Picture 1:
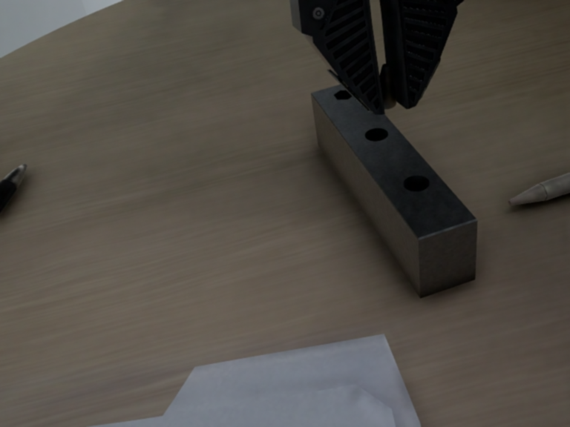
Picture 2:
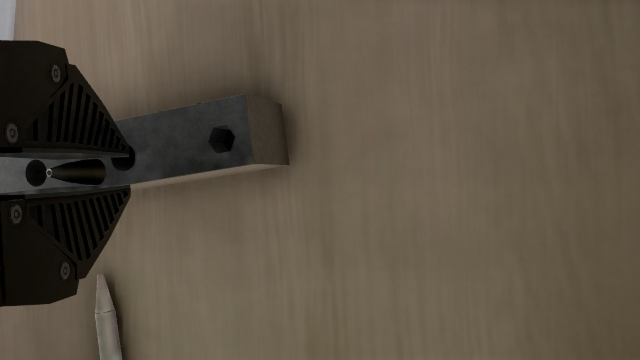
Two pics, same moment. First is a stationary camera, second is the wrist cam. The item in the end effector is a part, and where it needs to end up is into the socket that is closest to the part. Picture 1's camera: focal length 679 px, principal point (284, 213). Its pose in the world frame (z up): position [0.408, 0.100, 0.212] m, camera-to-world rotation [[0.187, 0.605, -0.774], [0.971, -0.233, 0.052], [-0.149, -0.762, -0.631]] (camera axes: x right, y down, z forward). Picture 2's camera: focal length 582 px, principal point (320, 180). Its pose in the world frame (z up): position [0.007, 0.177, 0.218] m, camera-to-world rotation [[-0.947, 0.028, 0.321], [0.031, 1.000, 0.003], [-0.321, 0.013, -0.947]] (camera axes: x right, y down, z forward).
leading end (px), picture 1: (386, 103)
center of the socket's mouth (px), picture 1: (376, 134)
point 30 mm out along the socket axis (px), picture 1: (372, 77)
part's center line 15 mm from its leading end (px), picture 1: (385, 75)
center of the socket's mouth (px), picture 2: (123, 157)
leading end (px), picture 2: (96, 171)
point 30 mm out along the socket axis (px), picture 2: (64, 155)
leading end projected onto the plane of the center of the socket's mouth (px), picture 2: (123, 171)
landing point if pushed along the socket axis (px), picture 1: (387, 131)

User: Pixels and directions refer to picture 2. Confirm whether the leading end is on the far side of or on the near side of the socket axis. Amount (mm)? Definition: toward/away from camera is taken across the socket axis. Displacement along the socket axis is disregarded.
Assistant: near side, 0.5 mm

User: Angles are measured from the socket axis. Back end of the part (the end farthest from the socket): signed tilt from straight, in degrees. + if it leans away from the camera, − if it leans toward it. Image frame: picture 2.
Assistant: 5°

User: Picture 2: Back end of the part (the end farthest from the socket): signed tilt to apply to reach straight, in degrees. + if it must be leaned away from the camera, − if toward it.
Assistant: -5°
